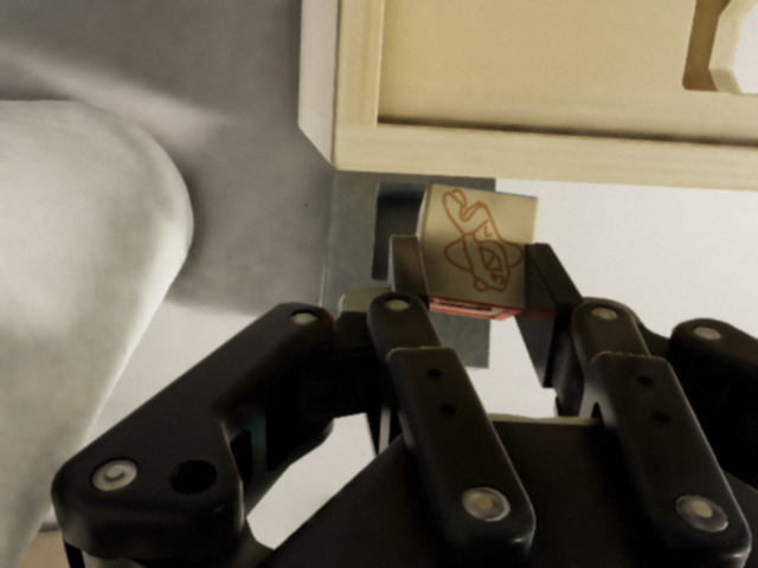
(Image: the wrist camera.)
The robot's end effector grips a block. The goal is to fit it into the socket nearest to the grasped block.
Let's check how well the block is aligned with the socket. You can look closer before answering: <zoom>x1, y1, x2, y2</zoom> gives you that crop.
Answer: <zoom>320, 100, 670, 450</zoom>
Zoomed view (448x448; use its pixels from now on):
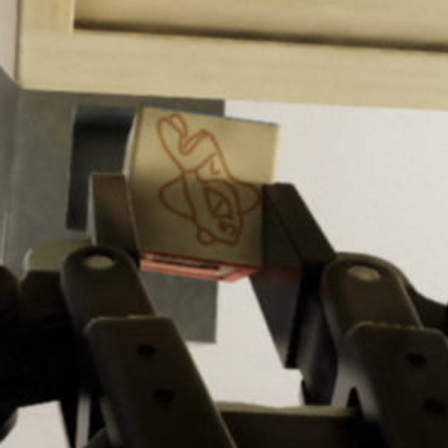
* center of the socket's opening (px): (132, 170)
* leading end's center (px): (180, 211)
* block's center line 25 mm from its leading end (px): (196, 191)
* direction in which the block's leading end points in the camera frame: [-0.01, 0.13, 0.99]
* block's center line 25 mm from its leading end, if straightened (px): (197, 188)
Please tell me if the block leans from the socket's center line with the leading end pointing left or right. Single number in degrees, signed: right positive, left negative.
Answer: 0.3
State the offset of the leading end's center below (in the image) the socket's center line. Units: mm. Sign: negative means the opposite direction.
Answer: 18
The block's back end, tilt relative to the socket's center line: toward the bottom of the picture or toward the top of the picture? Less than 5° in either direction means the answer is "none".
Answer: none
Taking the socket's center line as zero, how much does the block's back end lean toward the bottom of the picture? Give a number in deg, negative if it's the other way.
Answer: 1.3
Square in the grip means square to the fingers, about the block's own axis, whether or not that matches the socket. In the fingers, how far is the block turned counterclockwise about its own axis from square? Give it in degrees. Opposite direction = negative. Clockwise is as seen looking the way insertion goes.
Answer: -6.5
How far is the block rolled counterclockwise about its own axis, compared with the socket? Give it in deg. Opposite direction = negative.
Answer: -4.7
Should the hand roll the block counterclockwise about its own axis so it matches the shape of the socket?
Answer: yes
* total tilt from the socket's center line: 1.4°
